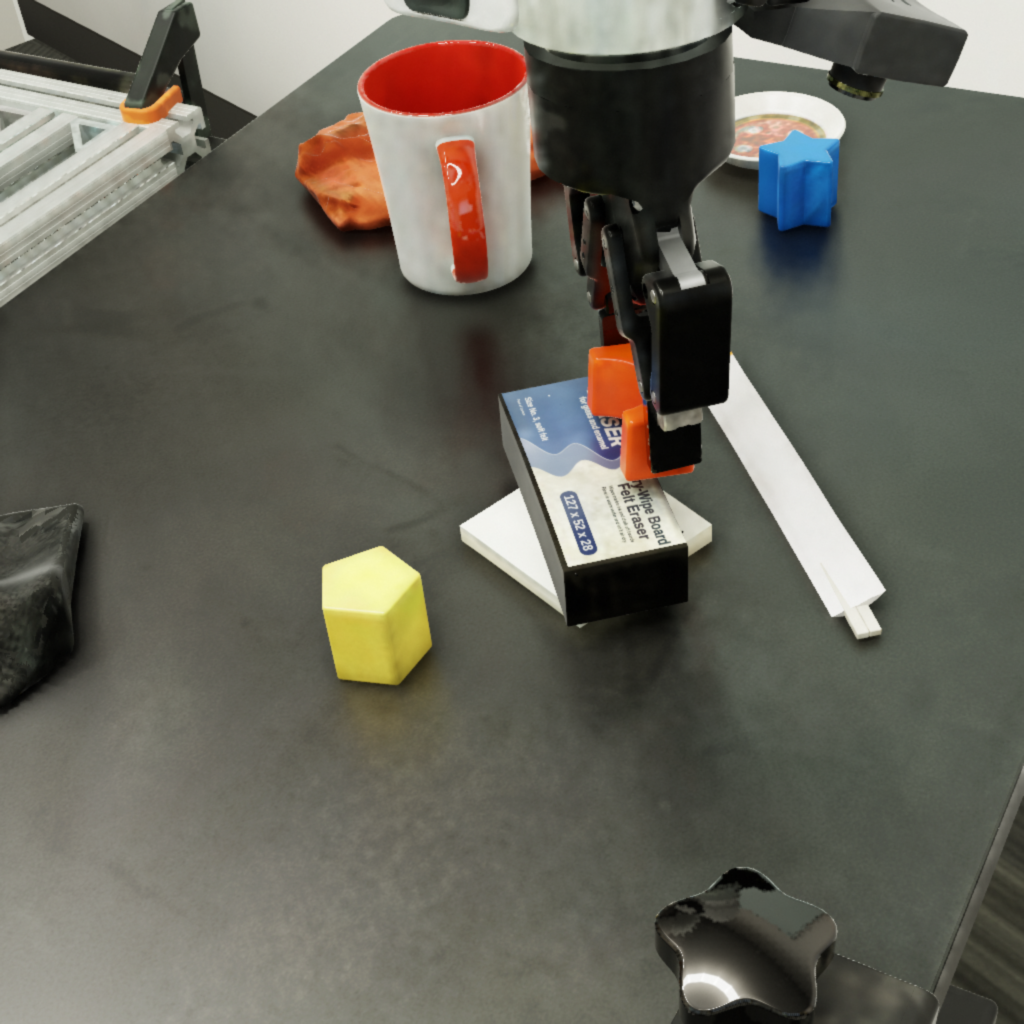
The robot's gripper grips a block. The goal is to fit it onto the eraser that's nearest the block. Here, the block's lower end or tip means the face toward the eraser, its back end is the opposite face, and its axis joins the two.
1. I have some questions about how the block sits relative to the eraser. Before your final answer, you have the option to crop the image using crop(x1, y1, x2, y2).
crop(320, 190, 850, 720)
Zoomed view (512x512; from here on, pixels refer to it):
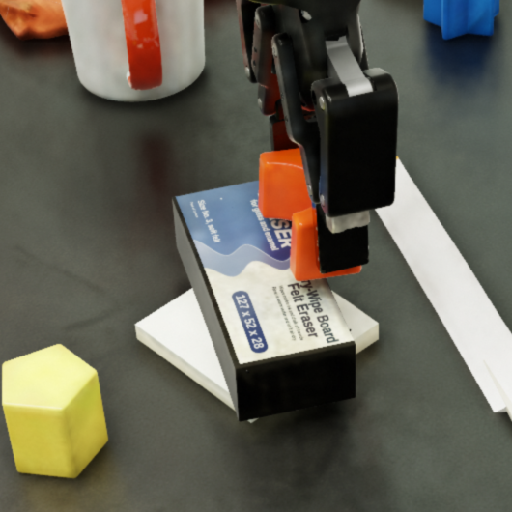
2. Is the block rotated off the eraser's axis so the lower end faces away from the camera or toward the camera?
Toward
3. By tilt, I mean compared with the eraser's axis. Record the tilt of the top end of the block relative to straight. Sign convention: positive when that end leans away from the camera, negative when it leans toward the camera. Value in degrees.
3°
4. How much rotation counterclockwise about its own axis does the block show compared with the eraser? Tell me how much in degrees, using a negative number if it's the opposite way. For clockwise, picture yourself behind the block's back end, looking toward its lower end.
1
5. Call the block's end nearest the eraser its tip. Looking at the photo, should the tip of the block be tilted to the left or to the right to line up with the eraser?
To the right.
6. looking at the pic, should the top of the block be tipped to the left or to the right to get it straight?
left
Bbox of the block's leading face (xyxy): [257, 199, 362, 283]
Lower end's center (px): [308, 240]
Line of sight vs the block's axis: 56°
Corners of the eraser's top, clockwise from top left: [172, 196], [279, 175], [358, 345], [236, 371]
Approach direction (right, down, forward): [0.09, 0.77, 0.64]
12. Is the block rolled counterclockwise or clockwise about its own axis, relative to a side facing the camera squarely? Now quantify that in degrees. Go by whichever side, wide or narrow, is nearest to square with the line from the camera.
Counterclockwise, 19°
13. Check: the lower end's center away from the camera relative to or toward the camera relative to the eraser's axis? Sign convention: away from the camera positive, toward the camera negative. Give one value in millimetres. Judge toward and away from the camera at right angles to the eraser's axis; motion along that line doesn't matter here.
9.1
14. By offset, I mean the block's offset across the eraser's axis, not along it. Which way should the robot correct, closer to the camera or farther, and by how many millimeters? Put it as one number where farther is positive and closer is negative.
-9.1 mm
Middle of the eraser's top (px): [259, 265]
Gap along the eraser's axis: 5.4 mm
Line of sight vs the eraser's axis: 52°
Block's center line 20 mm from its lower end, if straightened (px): [306, 203]
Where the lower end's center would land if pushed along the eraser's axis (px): [308, 249]
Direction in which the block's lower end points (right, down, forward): [0.00, 0.80, 0.59]
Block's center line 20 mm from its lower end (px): [310, 201]
